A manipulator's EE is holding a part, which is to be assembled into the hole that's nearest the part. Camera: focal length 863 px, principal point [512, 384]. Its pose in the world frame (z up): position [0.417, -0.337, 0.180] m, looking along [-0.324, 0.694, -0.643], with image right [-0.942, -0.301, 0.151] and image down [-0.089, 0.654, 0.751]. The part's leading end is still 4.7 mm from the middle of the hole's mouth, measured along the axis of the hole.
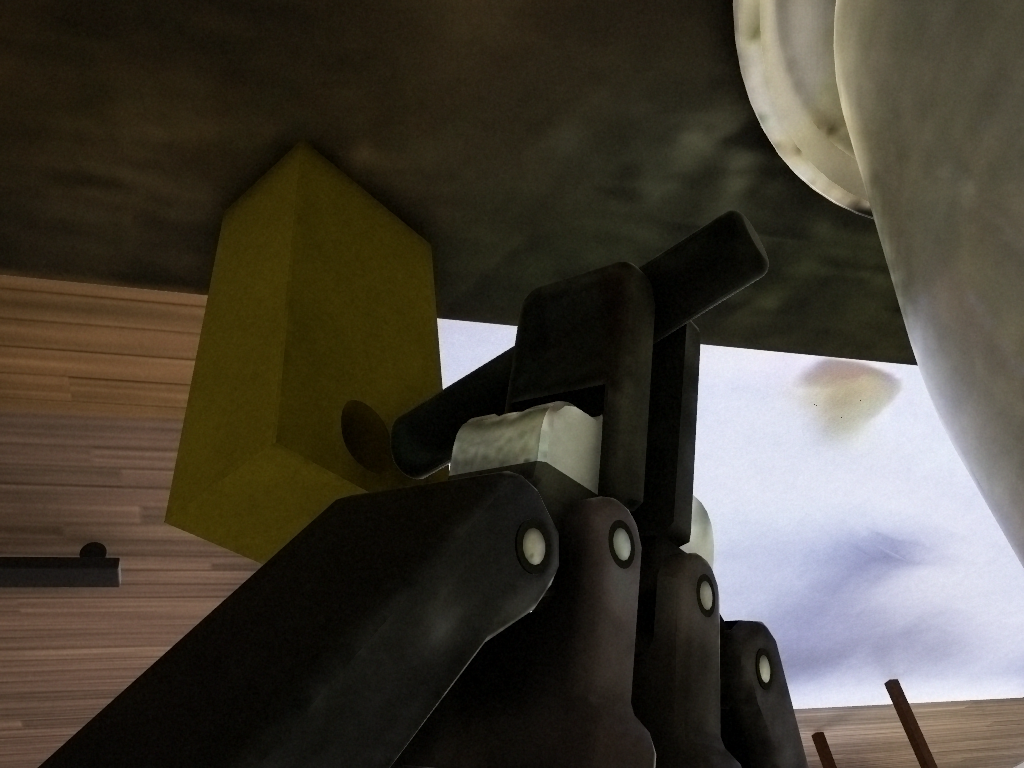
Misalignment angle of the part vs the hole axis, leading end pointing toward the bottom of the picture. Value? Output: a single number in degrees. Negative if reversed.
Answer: -2
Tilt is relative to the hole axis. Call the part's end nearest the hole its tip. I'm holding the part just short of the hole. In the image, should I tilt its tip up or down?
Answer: Down
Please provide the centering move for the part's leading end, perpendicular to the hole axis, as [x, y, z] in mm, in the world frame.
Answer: [3.8, -2.4, -4.1]
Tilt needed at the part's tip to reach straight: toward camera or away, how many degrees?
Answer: Toward, 2°
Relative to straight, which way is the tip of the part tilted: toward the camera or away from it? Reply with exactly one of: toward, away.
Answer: away
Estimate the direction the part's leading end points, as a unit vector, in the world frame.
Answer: [0.54, 0.84, -0.05]
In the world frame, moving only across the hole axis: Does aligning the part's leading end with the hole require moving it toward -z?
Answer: yes
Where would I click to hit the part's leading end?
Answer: [404, 451]
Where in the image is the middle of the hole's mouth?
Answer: [367, 436]
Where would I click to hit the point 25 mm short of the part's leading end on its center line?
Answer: [508, 388]
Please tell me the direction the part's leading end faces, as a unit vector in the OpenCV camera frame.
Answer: [-0.77, 0.47, 0.44]
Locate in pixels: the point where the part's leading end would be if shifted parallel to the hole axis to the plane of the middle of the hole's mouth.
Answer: [386, 463]
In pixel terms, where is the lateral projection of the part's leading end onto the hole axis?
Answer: [385, 424]
